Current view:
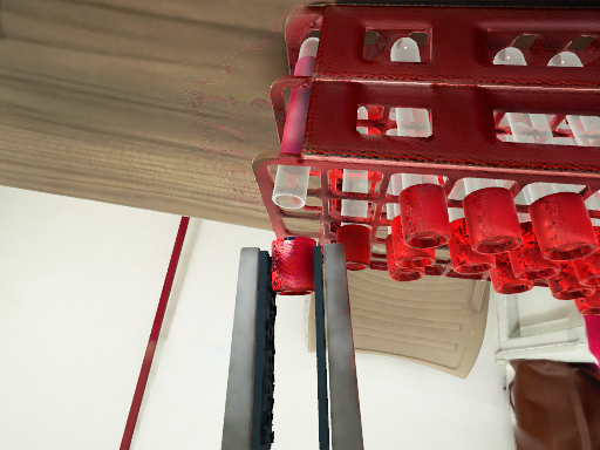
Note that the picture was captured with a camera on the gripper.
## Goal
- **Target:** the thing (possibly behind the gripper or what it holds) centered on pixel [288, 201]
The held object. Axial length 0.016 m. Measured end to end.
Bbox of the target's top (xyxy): [271, 193, 305, 209]
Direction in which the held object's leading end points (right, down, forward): [-0.03, -0.96, 0.29]
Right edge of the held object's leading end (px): (316, 241)
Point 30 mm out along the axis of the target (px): (274, 289)
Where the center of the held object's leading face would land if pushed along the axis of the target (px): (299, 203)
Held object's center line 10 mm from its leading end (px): (294, 272)
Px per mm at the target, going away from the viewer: 1.3
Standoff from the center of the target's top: 13.9 mm

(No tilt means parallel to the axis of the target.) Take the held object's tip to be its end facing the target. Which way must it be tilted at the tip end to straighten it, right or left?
right
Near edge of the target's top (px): (289, 193)

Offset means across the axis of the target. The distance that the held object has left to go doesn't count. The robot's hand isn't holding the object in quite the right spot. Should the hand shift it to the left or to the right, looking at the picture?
It should shift it to the left.

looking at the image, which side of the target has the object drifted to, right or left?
right
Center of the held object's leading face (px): (293, 241)
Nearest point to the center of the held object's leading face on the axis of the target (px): (282, 240)

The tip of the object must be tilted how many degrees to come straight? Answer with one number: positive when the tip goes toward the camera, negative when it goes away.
-6°

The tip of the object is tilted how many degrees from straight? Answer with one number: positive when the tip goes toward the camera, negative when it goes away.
+6°
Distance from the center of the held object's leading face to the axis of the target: 3.7 mm
